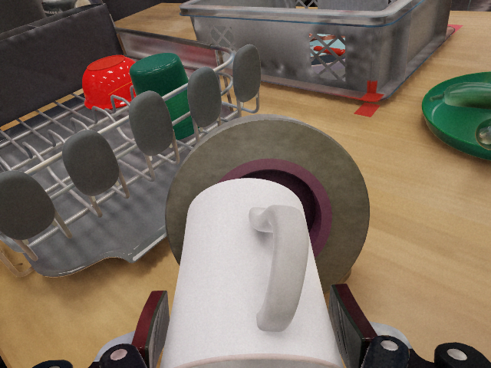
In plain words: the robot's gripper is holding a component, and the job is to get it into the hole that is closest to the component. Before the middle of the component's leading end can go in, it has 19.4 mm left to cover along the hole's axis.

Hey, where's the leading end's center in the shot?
(245, 217)
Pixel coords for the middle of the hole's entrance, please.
(268, 221)
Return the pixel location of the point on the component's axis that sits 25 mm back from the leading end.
(247, 256)
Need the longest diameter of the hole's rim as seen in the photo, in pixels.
107
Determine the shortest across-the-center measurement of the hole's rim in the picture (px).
100
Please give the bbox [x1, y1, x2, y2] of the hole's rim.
[214, 169, 321, 269]
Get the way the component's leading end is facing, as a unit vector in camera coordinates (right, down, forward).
[-0.04, -0.73, 0.68]
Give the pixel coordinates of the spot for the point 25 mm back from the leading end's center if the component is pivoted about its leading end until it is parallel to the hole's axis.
(246, 235)
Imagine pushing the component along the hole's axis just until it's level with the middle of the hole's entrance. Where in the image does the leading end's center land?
(244, 206)
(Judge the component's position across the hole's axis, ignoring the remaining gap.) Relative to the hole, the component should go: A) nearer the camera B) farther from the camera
B
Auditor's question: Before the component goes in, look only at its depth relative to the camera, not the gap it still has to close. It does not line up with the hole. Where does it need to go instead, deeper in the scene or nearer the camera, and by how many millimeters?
Deeper in the scene, 12.3 mm
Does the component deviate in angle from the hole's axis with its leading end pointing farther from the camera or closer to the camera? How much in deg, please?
32.0° closer
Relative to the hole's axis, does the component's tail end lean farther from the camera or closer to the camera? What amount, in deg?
32.0° farther
